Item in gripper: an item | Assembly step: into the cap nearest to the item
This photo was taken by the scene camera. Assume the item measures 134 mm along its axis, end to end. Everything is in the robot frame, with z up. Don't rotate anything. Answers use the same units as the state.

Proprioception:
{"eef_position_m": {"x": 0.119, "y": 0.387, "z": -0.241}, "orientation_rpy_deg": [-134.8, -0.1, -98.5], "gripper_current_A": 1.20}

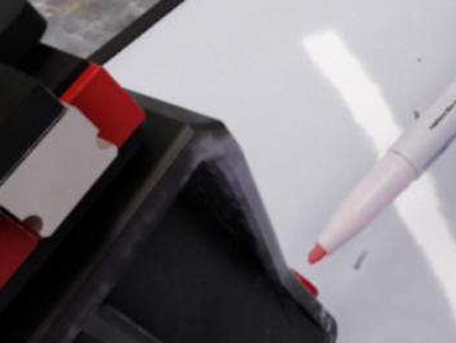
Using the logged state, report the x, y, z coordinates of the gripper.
{"x": 0.119, "y": 0.387, "z": -0.241}
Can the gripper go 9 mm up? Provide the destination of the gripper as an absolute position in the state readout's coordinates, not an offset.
{"x": 0.119, "y": 0.387, "z": -0.232}
